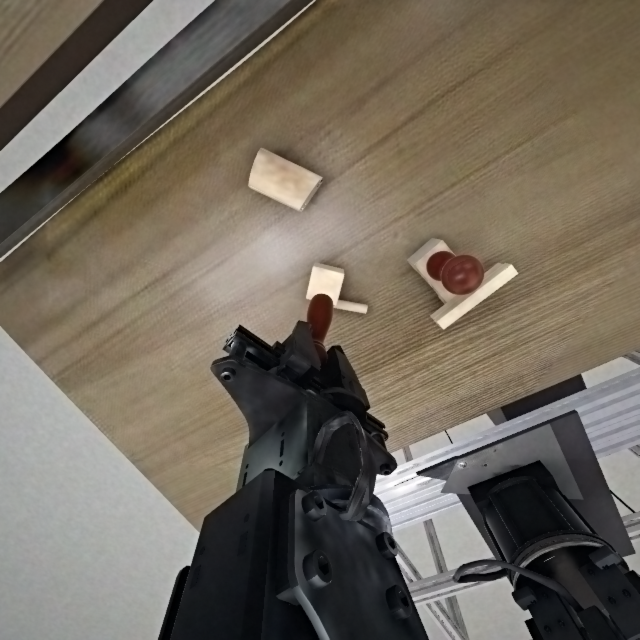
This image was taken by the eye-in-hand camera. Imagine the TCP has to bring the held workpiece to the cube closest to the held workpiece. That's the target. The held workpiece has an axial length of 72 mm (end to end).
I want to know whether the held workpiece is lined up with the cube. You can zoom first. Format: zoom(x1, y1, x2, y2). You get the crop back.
zoom(250, 240, 370, 360)
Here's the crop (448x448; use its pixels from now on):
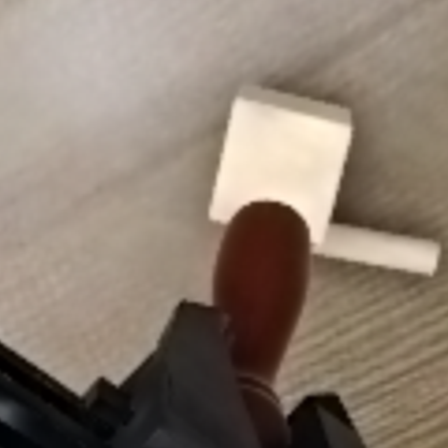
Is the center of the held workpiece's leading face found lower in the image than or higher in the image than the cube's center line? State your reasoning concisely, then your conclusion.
Leading end at [269, 234], cube at [279, 174]
Gap along the axis ≈ 37.1 mm
Pushed straight on, it lands at [276, 192]
Its miss has a component of 17.7 px down in the image
Scale that way ≈ 4.12 px/mm
Offset = 17.7 / 4.12 = 4.3 mm
Answer: Lower
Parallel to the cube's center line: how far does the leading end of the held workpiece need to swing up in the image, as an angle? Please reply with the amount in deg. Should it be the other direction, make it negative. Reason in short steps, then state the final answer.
Leading end at [269, 234]
50 mm back along its center line: [242, 385]
If it were straight, that would be at [253, 316]
The difference has a component of 73.3 px down in the image
At about 5.58 px/mm, that's 73.3 / 5.58 = 13.1 mm
Its rear end leans asin(13.1 / 50) = 15° that way, so its leading end points up in the image
Answer: -15
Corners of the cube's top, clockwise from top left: [233, 98], [354, 127], [323, 247], [207, 220]
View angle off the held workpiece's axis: 31°
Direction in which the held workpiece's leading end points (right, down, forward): [0.10, -0.56, 0.82]
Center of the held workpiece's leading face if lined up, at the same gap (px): [271, 214]
